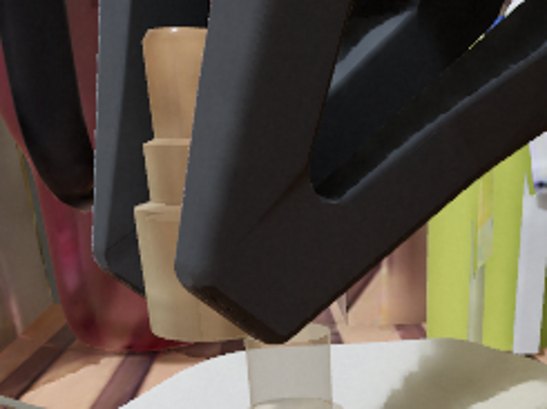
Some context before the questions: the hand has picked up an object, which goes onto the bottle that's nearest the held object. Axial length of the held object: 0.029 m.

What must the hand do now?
Shift the object 8.5 mm to the right and 5.0 mm away from the viewer. Then guide it straight on.
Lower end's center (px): (214, 326)
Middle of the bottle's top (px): (287, 331)
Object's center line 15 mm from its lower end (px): (199, 185)
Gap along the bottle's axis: 2.3 mm
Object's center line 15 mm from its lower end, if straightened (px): (199, 185)
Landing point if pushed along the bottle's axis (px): (216, 346)
